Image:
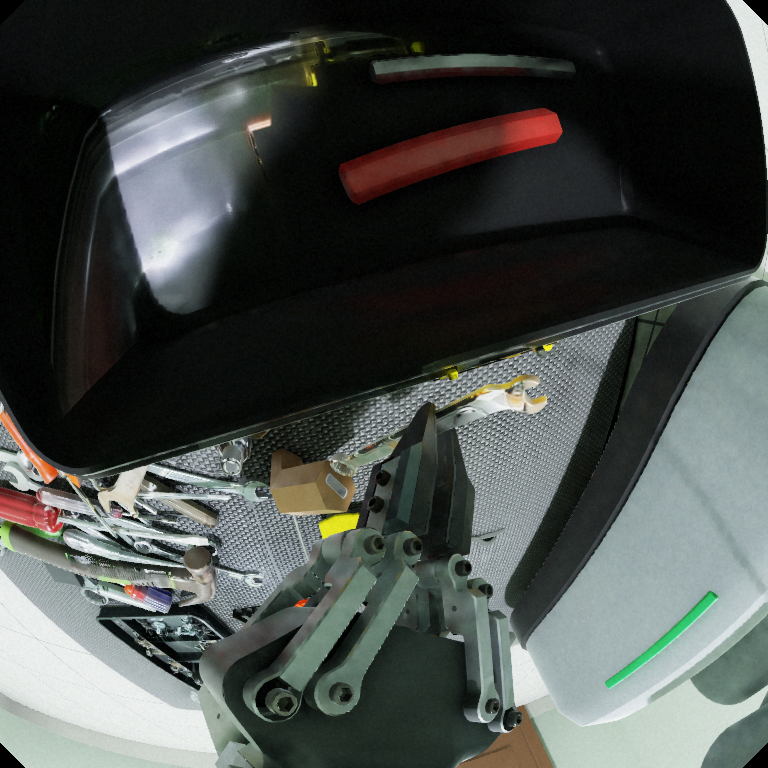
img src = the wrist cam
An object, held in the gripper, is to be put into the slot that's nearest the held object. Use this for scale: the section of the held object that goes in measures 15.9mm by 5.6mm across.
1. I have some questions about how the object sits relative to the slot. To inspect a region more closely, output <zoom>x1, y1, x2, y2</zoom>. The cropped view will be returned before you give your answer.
<zoom>270, 390, 420, 540</zoom>
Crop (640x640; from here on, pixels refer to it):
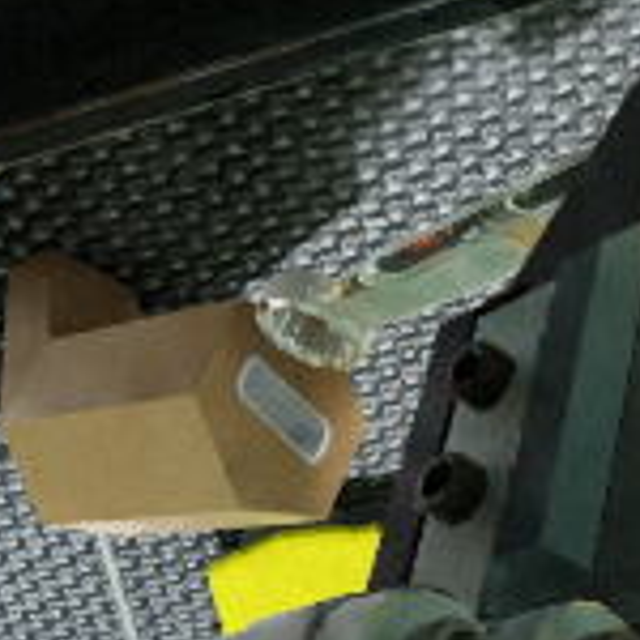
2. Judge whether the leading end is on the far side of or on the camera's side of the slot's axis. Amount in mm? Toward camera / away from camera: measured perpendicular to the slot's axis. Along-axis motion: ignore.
3.4 mm to the camera's side
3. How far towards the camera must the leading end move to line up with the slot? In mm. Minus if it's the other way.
-3.4
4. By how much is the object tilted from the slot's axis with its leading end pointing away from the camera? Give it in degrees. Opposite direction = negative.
13.2
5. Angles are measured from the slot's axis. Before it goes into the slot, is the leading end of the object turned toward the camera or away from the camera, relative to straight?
away
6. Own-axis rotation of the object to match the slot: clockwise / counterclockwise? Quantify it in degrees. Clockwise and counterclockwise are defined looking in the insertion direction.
1.2° clockwise
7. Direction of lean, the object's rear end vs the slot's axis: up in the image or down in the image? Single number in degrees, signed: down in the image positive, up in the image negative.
-4.6
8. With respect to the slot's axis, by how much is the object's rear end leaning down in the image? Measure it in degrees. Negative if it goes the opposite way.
-4.6
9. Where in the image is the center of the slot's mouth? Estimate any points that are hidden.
[284, 410]
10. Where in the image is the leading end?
[284, 332]
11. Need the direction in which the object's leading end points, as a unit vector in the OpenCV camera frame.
[-0.61, 0.38, 0.70]
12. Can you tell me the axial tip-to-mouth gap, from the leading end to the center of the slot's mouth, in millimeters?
6.2
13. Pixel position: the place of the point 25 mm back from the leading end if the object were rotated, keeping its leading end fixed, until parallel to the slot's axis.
[426, 302]
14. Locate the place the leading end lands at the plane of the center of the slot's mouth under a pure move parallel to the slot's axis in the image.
[253, 339]
